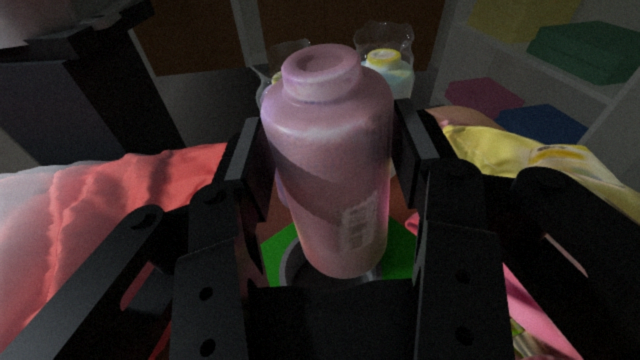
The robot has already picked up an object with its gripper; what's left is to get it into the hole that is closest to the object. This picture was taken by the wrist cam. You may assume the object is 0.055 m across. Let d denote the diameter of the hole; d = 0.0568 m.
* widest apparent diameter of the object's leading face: 81 px
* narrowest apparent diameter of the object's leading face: 73 px

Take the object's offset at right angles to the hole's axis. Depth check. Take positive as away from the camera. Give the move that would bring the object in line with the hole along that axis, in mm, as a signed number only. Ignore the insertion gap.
-17.9
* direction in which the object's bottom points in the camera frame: [0.13, 0.66, 0.74]
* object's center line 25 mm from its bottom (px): (341, 219)
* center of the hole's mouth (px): (330, 267)

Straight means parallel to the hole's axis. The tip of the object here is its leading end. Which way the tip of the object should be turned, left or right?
It should be turned to the left.
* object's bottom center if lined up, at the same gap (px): (330, 264)

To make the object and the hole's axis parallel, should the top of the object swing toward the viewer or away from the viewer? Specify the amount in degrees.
4 deg away
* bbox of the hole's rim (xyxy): [285, 229, 375, 316]
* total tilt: 6 deg
